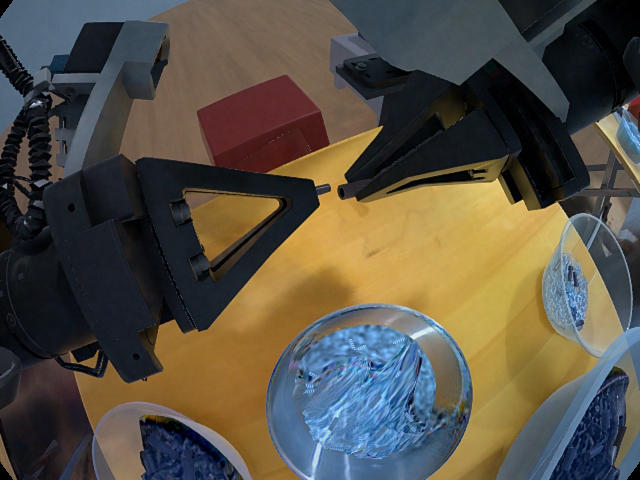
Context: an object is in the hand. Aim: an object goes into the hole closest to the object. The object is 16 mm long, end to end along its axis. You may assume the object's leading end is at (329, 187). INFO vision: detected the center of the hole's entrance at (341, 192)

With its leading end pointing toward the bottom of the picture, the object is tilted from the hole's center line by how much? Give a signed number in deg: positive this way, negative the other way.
-3
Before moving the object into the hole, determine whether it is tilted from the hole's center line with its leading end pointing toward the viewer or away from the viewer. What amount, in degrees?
Unclear from this view: probably between 24° toward and 5° away. A closer look or another angle would help.
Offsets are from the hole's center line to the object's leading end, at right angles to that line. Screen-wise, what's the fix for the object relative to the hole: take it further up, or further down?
Take it further down on the screen.
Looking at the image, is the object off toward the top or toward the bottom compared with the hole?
It's off toward the top of the image.
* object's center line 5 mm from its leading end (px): (320, 189)
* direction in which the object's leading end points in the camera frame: [0.88, -0.33, 0.35]
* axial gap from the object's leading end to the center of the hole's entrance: 6.5 mm
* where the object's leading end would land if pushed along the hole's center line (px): (339, 185)
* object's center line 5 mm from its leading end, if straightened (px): (320, 189)
